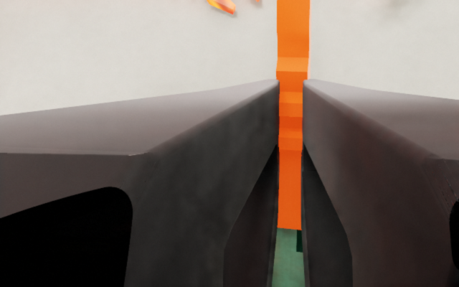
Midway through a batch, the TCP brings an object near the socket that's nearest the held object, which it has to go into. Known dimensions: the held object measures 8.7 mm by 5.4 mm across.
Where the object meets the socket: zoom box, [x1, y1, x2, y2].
[150, 37, 400, 287]
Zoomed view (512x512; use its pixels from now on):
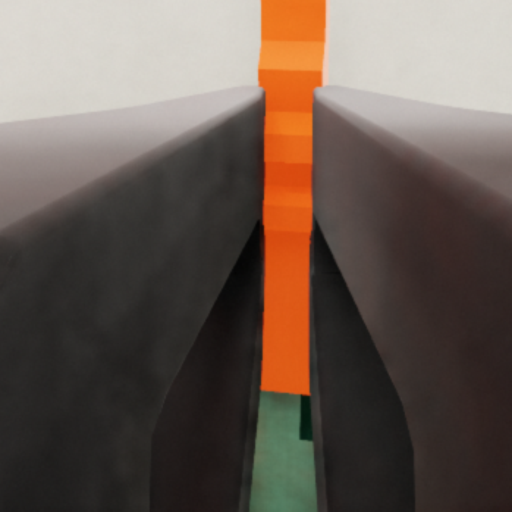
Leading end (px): (288, 387)
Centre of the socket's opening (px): (342, 408)
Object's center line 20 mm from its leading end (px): (290, 204)
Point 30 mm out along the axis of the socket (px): (380, 123)
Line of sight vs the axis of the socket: 55°
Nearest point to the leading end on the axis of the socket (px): (344, 392)
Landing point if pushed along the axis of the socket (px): (286, 403)
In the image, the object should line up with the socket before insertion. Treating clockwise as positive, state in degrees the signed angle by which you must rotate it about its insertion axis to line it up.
-6°
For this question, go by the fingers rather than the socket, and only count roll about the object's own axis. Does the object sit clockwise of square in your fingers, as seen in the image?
Yes
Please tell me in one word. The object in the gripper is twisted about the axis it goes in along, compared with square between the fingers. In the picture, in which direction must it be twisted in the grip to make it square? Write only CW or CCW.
CCW
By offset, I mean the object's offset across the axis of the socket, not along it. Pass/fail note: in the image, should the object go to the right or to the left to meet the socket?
To the right
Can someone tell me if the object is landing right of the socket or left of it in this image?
It's landing left of it.
